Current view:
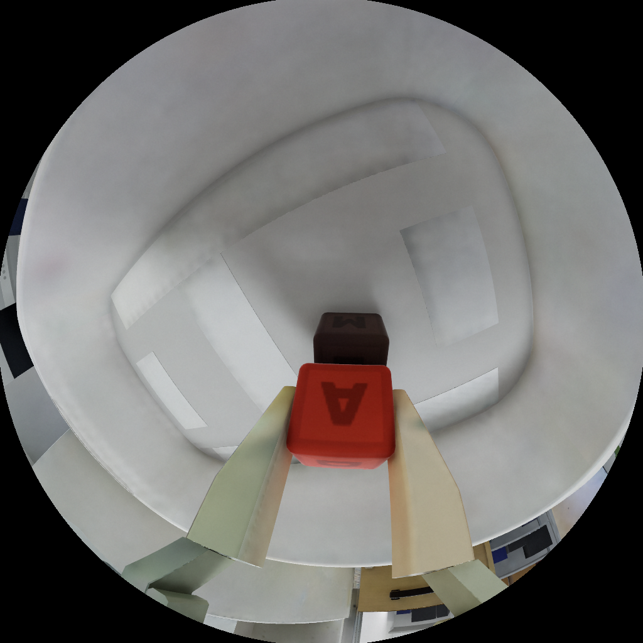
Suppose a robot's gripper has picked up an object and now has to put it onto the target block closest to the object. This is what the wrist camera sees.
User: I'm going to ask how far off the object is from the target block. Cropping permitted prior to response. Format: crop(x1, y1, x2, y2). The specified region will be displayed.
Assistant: crop(250, 310, 450, 510)
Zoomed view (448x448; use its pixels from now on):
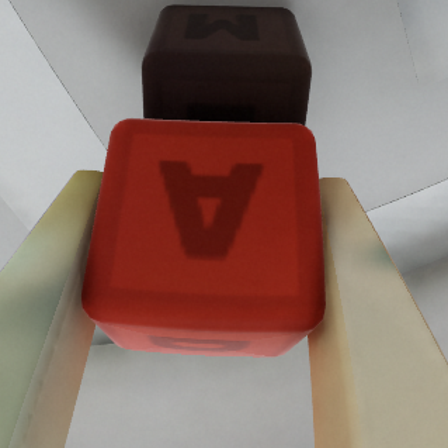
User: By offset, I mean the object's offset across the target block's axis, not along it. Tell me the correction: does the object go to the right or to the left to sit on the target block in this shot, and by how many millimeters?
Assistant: To the right, 2.1 millimeters
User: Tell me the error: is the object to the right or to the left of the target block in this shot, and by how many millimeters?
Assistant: To the left, 2.1 millimeters
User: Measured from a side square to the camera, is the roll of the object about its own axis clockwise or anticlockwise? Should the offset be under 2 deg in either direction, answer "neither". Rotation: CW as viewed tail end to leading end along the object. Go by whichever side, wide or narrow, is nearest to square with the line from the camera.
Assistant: neither
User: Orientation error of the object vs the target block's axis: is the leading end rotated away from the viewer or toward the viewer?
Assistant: toward
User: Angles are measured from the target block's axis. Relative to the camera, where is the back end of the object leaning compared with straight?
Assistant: Away from the camera
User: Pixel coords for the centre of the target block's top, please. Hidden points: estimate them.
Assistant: (224, 135)
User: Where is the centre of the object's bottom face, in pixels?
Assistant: (212, 164)
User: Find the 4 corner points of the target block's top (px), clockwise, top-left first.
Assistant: (143, 62), (311, 67), (293, 197), (148, 191)
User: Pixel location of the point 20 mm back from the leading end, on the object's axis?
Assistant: (206, 264)
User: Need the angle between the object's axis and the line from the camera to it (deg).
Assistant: 61.0
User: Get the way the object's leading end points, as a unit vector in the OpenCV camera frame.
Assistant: [0.10, -0.71, 0.70]
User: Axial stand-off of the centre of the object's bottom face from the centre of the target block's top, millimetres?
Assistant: 9.0 mm
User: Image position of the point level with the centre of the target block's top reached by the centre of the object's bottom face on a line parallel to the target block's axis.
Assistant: (213, 137)
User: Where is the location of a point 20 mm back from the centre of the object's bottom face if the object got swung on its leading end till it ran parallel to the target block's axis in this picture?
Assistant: (206, 239)
